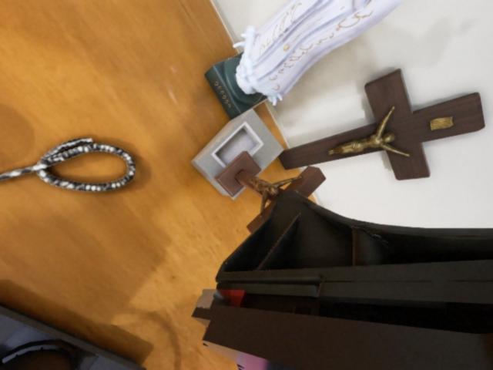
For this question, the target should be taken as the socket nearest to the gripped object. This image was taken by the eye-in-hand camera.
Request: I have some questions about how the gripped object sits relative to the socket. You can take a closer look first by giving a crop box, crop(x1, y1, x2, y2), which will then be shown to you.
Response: crop(170, 110, 310, 250)
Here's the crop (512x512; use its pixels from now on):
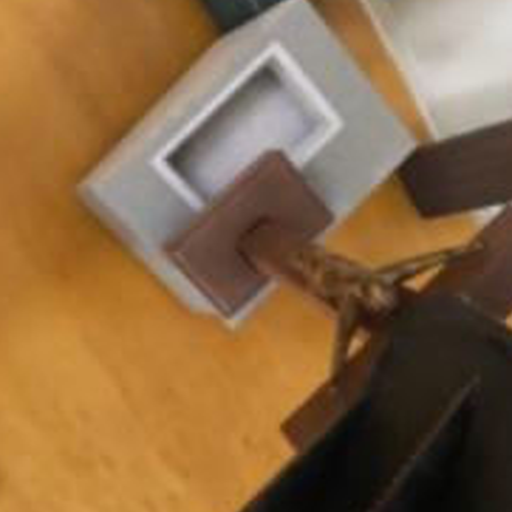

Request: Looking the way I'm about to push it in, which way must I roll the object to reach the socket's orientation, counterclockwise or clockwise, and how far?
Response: Counterclockwise, 2°.
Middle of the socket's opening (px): (250,142)
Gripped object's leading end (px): (243,230)
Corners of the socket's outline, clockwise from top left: (162,159), (273,52), (333,126), (228,229)
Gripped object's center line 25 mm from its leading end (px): (263,240)

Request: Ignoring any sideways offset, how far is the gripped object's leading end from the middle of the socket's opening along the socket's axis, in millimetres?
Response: Hard to tell at this size: roughly 0 to 25 mm. A closer look would settle it.
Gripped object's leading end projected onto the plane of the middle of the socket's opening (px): (237,227)
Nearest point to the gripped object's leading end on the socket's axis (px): (257,143)
